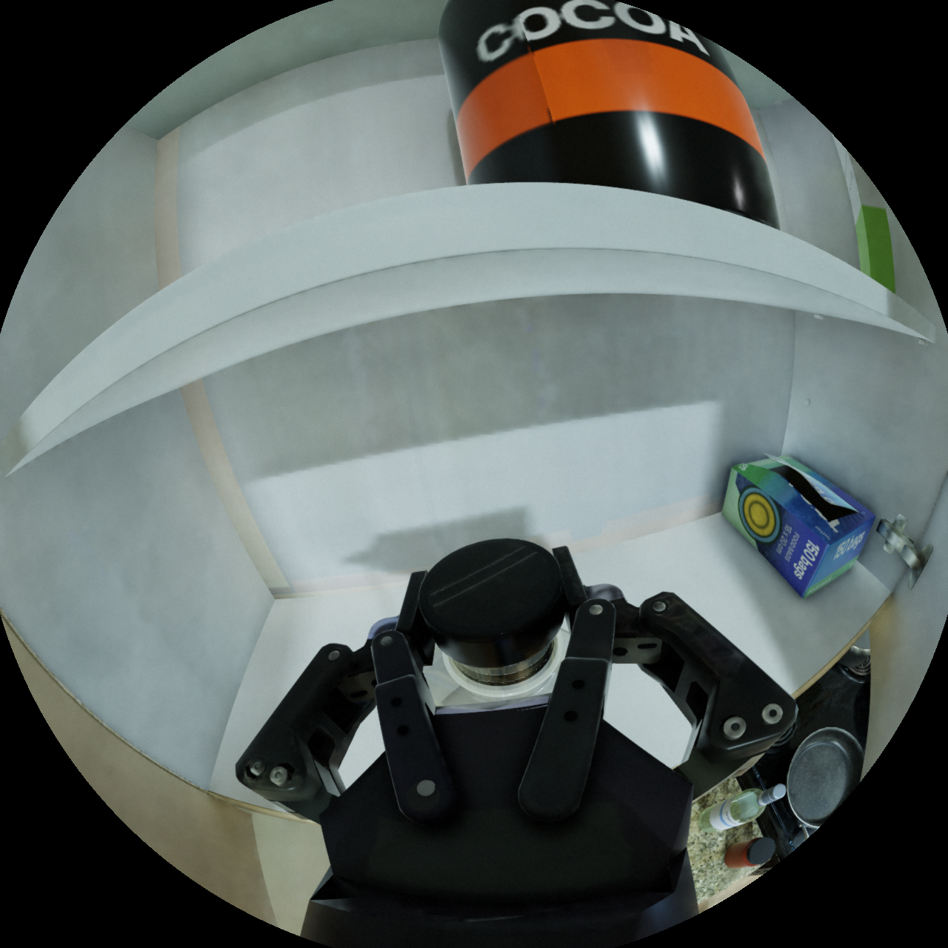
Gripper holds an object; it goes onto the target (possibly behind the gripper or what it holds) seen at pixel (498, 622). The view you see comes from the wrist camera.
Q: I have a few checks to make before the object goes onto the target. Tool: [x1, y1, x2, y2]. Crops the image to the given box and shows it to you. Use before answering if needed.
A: [420, 530, 630, 740]
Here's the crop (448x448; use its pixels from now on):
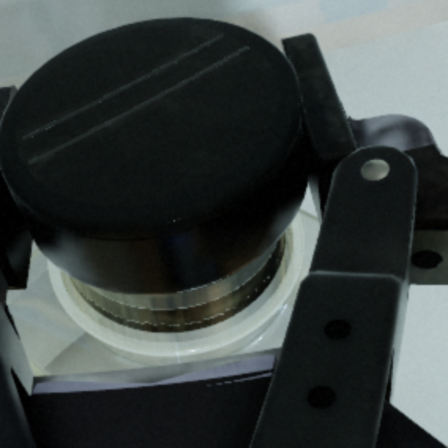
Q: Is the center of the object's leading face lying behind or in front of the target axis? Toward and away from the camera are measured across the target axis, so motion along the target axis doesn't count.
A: in front
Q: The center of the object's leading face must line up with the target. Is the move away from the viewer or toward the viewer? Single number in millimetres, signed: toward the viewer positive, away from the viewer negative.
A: -2.5
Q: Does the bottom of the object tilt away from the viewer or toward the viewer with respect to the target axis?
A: toward
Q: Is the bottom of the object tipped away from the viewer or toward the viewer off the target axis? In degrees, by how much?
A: 3° toward
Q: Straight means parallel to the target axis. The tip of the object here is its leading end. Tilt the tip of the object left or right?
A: Left
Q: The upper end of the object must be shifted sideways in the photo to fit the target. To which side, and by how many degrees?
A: Right, 4°
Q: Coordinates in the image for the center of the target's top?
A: (167, 197)
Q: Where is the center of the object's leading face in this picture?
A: (164, 178)
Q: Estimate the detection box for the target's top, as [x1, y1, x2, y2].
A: [48, 113, 289, 300]
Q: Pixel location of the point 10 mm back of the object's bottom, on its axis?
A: (154, 142)
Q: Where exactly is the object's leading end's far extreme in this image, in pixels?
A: (150, 90)
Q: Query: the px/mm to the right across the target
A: 5.0
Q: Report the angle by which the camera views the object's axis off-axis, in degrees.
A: 44
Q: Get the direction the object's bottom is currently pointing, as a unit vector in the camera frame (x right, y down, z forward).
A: [0.22, 0.90, 0.38]
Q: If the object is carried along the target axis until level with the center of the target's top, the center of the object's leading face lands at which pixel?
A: (169, 207)
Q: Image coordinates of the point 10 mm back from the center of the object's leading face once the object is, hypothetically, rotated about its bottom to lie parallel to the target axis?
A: (159, 143)
